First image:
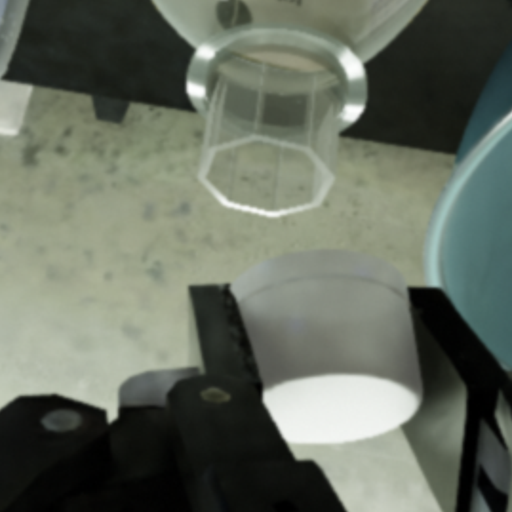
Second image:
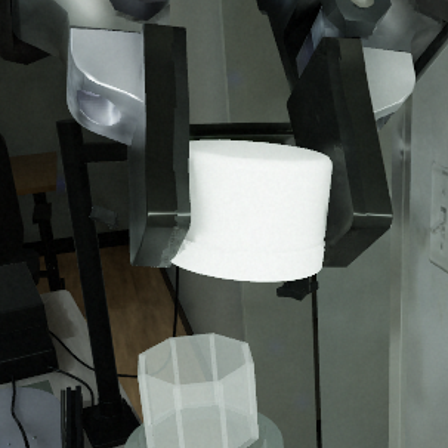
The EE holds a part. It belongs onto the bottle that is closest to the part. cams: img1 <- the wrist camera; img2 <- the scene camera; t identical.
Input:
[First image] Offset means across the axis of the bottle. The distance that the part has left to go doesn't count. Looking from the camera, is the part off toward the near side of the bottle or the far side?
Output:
Far side
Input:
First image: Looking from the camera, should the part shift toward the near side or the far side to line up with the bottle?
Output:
Near side
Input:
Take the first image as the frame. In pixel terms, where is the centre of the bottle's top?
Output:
[264, 177]
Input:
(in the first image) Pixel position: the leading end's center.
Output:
[314, 296]
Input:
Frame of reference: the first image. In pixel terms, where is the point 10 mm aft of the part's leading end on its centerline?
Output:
[321, 351]
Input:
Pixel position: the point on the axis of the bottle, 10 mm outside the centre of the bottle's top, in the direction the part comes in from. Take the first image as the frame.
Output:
[259, 226]
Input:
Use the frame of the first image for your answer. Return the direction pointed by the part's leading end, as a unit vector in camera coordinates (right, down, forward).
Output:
[0.01, -0.80, 0.60]
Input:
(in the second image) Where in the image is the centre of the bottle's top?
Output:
[194, 358]
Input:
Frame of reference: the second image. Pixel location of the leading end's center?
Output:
[242, 258]
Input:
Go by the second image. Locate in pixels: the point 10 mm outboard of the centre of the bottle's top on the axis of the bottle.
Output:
[189, 312]
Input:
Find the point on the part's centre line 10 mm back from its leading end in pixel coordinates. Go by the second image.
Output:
[247, 204]
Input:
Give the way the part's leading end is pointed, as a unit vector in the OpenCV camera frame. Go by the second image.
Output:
[-0.07, 0.95, 0.31]
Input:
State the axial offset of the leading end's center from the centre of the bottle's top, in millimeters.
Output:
20
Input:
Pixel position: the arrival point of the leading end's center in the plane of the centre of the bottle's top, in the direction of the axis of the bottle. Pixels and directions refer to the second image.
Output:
[248, 355]
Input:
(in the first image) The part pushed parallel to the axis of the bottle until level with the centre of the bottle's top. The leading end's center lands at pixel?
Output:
[322, 194]
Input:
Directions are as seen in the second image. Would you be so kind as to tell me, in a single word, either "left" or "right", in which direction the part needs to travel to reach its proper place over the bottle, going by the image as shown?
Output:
left
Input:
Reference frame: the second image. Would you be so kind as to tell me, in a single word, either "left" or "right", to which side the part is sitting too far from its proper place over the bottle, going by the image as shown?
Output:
right
